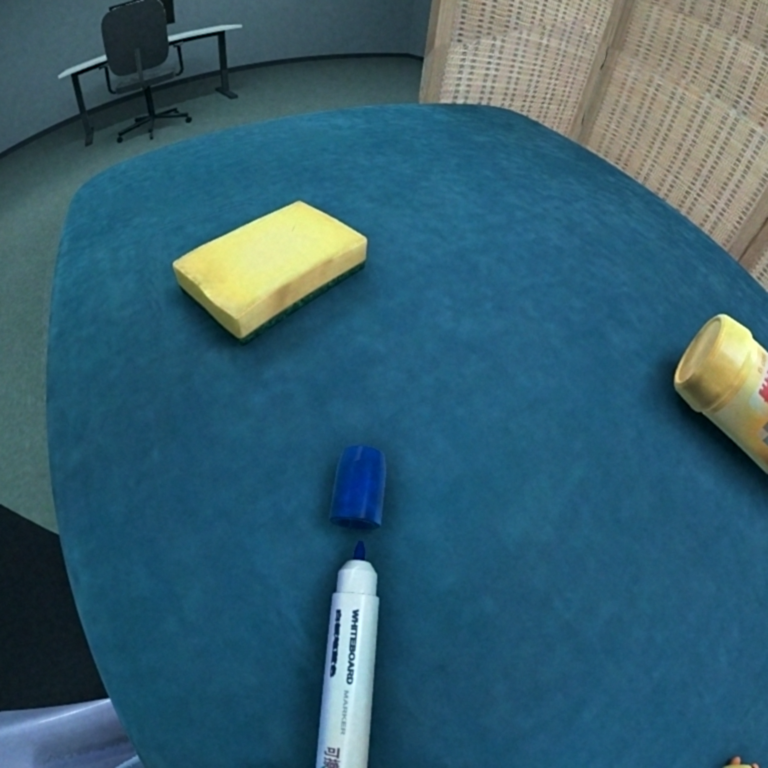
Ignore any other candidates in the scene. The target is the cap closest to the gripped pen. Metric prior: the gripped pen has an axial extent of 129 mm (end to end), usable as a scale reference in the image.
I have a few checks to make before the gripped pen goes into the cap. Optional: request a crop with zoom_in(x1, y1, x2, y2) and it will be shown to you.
zoom_in(280, 490, 430, 640)
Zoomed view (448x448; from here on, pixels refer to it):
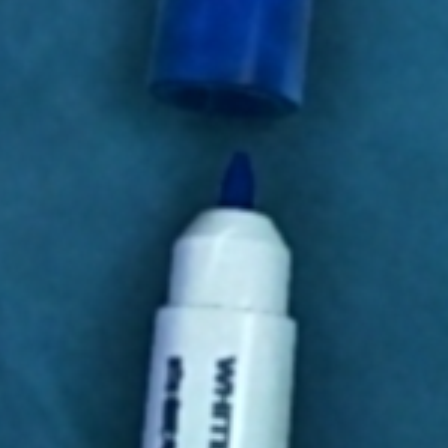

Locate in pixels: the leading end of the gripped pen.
[240, 154]

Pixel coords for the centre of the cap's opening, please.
[222, 102]

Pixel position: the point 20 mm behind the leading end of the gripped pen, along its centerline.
[226, 316]

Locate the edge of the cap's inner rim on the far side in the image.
[221, 114]

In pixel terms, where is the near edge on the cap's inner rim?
[223, 89]

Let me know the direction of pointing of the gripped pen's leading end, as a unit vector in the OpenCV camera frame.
[0.06, -0.76, 0.65]

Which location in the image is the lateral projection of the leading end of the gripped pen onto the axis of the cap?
[215, 157]

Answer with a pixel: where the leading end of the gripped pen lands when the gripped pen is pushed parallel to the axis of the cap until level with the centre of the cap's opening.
[247, 97]

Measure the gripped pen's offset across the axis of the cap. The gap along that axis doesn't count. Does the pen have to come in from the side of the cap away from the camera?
No

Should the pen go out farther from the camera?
Yes

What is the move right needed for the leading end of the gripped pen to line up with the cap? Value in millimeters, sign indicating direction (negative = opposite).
-3

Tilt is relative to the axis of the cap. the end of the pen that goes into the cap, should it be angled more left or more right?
right

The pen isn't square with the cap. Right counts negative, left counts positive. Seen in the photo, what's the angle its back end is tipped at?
-2°
